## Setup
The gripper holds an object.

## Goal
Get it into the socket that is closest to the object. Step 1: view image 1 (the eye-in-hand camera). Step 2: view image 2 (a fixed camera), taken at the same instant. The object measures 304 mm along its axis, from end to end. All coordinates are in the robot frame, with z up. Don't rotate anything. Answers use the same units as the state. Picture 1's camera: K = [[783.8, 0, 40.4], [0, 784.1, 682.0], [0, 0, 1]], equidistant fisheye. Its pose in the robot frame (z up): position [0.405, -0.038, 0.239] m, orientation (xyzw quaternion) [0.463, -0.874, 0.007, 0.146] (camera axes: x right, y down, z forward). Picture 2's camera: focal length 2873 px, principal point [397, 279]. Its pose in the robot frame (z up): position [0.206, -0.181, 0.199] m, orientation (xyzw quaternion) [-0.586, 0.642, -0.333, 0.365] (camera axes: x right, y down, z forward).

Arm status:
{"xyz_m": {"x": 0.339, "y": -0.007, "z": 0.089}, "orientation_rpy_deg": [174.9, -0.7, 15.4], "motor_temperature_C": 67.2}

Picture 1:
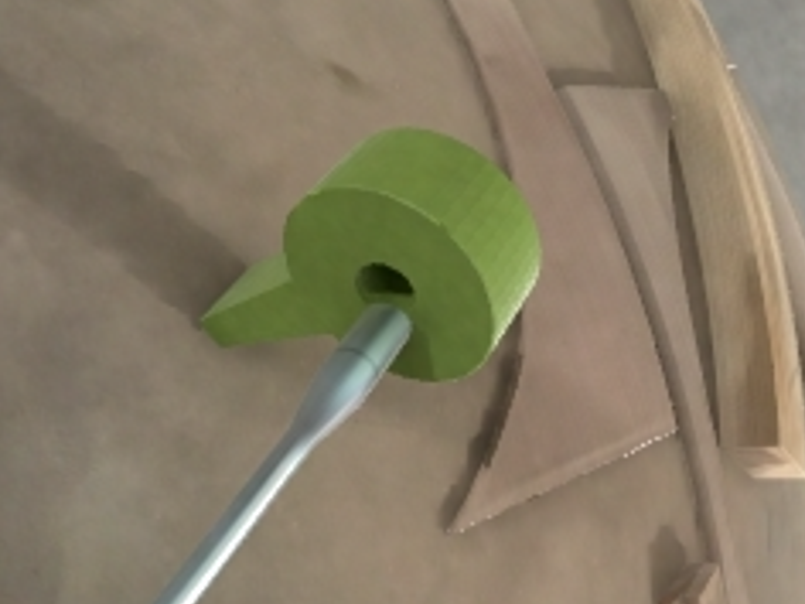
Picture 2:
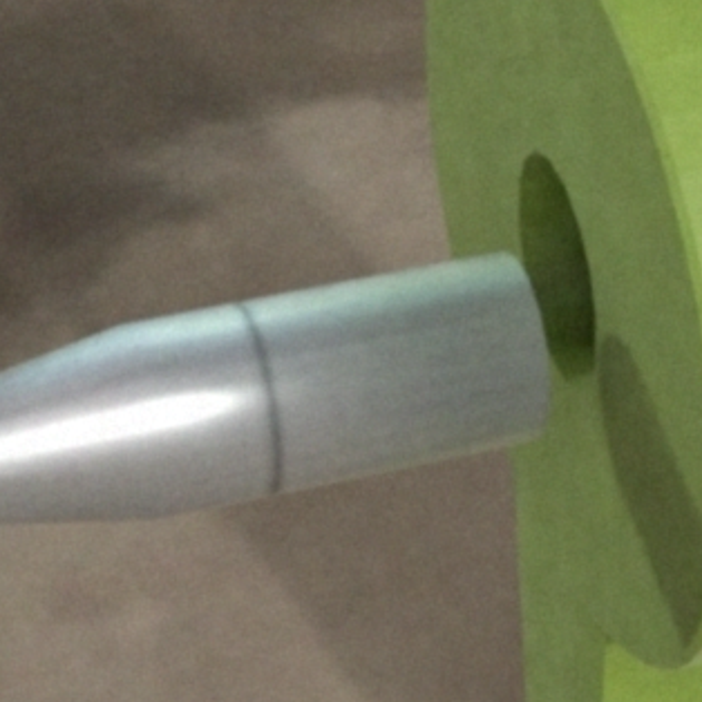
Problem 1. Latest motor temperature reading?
67.2 C
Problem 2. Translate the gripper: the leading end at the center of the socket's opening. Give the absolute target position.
{"x": 0.347, "y": -0.010, "z": 0.091}
